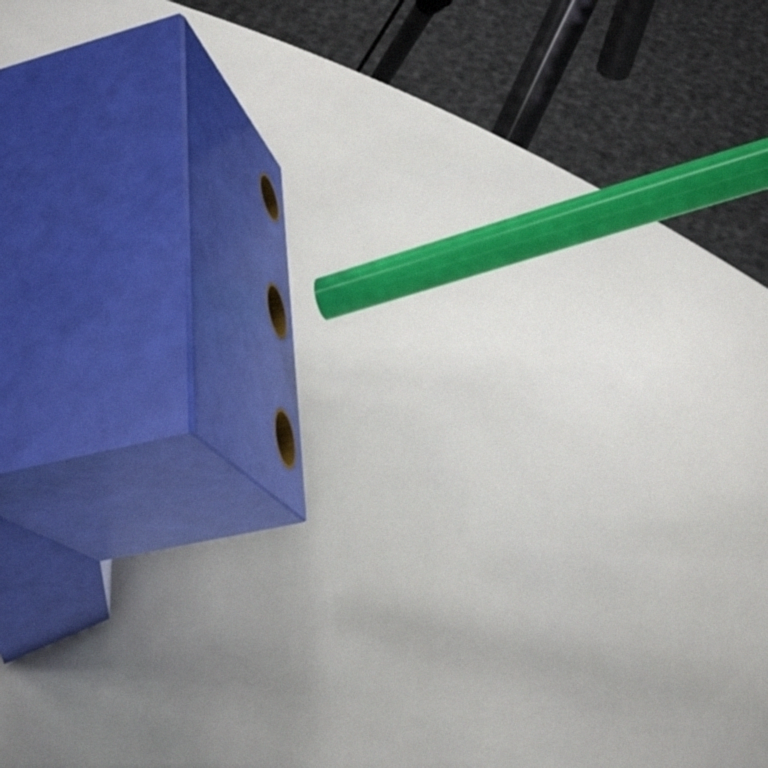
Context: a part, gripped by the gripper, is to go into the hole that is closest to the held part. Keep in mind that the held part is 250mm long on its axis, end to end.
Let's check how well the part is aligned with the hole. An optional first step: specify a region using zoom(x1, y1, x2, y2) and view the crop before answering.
zoom(180, 130, 470, 420)
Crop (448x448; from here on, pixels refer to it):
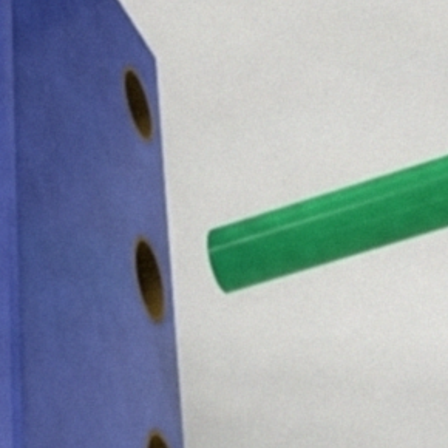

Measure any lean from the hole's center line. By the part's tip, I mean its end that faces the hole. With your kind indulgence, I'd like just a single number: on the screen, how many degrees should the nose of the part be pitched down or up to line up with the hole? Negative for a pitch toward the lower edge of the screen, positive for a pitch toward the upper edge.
+2.8°

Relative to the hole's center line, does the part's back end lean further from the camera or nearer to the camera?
Nearer

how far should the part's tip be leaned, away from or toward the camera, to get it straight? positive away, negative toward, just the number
-4.1°
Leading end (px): (220, 261)
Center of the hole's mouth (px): (149, 279)
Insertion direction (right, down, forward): [-0.96, 0.21, 0.21]
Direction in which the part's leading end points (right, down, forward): [-0.93, 0.24, 0.28]
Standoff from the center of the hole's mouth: 9.5 mm
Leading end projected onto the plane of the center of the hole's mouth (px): (149, 278)
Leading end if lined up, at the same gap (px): (220, 262)
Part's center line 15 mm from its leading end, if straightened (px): (335, 234)
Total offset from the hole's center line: 0.2 mm
